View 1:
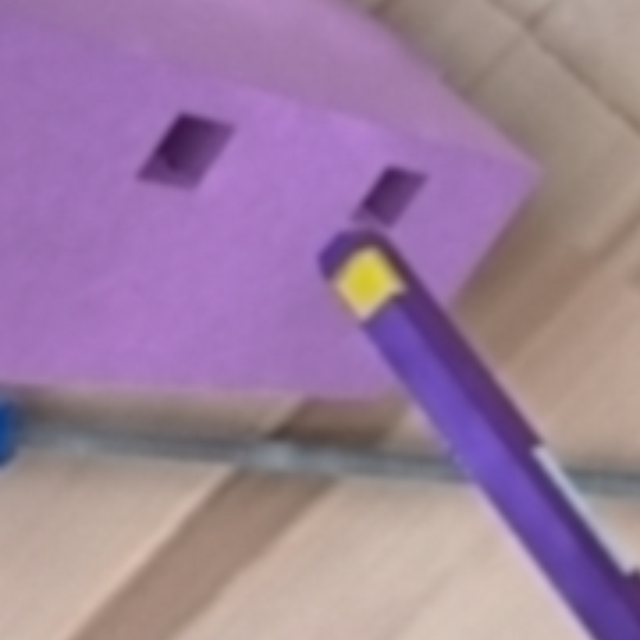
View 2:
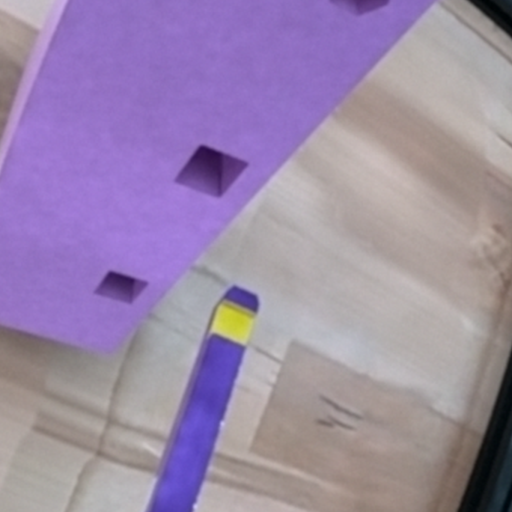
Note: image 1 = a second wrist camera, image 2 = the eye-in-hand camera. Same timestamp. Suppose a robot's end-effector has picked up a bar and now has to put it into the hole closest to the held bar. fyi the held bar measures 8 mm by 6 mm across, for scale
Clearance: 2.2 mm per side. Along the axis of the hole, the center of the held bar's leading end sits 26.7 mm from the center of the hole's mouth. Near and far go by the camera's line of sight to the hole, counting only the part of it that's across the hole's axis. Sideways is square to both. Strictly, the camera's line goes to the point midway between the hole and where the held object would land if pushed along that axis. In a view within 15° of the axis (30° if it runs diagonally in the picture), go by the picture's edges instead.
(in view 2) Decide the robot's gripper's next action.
Swing the bar's rear end 13.6° right, pivoting on its leading end. Turn it 9.3° clockwise, as seen from its rear end. Shift the bar 6 mm left. Then push it straight in.

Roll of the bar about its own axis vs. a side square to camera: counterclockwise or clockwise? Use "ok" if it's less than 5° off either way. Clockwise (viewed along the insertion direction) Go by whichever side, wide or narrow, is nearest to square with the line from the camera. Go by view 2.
Clockwise
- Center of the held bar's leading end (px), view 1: (342,239)
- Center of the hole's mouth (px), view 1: (187,151)
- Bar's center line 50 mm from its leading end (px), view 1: (604,587)
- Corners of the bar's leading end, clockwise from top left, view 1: (338,226), (375,221), (346,252), (309,258)
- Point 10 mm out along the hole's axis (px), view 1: (236,199)
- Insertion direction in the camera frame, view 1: [-0.70, -0.56, 0.45]
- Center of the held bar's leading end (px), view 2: (239,296)
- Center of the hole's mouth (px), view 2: (210,172)
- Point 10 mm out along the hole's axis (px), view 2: (207,213)
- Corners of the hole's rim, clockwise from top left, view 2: (200,143), (250,163), (219,199), (172,181)
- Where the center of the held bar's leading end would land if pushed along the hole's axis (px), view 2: (244,177)
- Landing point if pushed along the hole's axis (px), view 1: (205,109)

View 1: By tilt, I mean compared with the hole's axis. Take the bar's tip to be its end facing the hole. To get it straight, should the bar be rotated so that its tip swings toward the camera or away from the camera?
Away from the camera
